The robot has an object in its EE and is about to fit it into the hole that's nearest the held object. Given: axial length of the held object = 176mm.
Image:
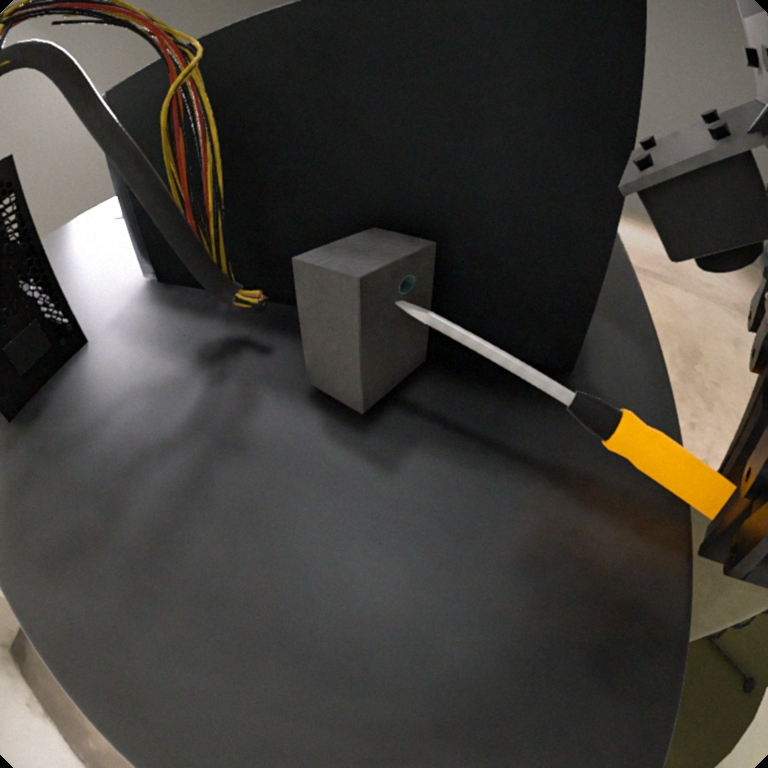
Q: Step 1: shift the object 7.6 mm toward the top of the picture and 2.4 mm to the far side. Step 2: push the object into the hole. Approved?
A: Not yet. Tilt the object's tail end 7 degrees toward the top of the picture and 7 degrees to the near side, pivoting on its leading end. Then make that move, and guide it straight in.
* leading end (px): [398, 302]
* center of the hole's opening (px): [407, 284]
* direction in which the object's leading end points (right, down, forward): [-0.80, -0.50, 0.32]
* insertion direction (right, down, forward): [-0.79, -0.40, 0.46]
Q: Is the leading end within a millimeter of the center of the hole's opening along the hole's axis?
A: yes
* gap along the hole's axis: 0.6 mm
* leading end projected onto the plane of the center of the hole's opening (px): [397, 301]
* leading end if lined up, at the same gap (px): [408, 284]
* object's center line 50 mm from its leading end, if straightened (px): [521, 350]
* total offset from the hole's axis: 7.9 mm
